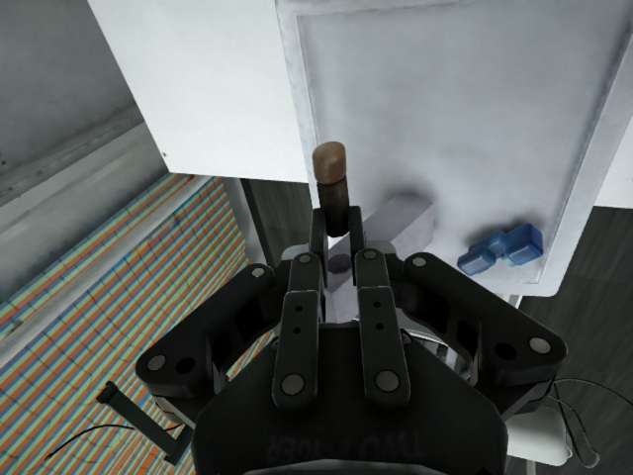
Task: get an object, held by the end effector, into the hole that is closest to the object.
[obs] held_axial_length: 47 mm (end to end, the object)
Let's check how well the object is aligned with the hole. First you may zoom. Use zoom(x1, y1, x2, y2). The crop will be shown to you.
zoom(240, 130, 430, 320)
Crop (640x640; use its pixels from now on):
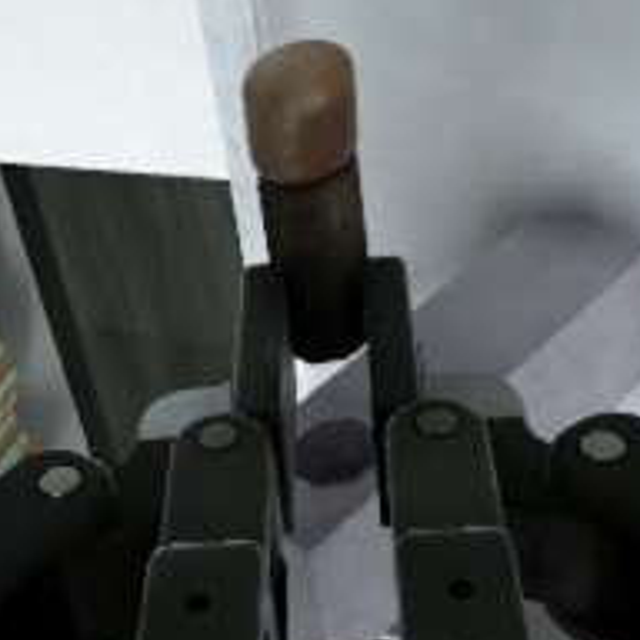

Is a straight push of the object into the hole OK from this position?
No. Move the object 2.3 mm to the left and 1.7 mm nearer to the camera. Then guide it straight in.
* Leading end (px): [330, 340]
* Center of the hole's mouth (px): [334, 451]
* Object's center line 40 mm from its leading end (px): [295, 109]
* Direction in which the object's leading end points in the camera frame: [0.15, 0.76, 0.63]
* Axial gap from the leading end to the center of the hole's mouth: 22.0 mm
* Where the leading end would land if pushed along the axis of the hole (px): [346, 442]
